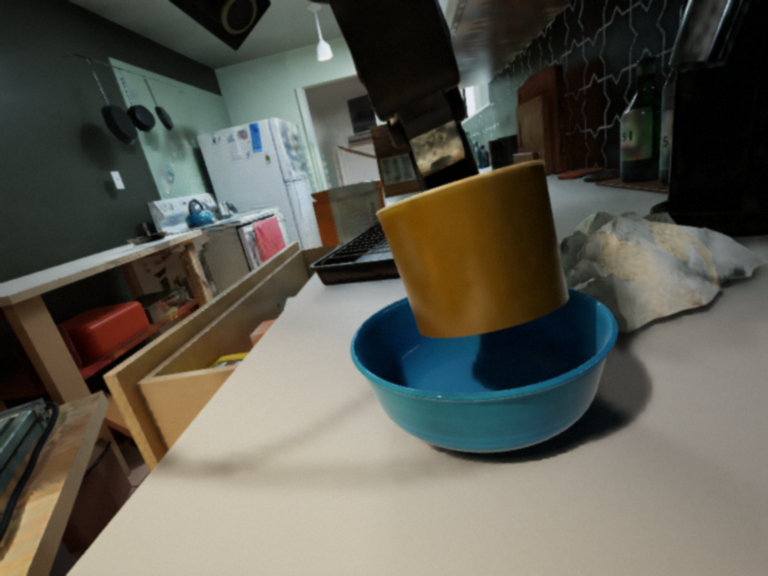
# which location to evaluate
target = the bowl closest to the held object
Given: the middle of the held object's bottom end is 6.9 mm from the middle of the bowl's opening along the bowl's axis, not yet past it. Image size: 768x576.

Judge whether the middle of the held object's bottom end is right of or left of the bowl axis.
right
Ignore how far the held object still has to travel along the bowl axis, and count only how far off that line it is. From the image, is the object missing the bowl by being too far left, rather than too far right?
No
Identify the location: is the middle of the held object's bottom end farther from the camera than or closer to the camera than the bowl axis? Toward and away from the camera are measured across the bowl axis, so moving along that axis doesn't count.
closer
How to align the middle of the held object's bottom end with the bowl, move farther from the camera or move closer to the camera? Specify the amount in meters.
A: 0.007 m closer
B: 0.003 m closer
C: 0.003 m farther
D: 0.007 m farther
D
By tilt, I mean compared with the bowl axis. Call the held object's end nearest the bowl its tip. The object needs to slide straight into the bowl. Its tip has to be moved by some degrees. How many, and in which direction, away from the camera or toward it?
9 degrees, away from the camera.
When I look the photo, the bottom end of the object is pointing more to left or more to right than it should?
right
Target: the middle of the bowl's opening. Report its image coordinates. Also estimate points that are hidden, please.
(471, 321)
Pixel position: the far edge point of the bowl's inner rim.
(468, 282)
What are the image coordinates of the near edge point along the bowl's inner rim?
(476, 392)
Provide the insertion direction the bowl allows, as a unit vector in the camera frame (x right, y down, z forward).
[0.19, 0.93, 0.30]
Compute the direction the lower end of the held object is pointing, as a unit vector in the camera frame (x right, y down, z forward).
[0.28, 0.95, 0.12]
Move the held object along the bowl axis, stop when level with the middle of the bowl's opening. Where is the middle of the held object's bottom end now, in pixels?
(491, 326)
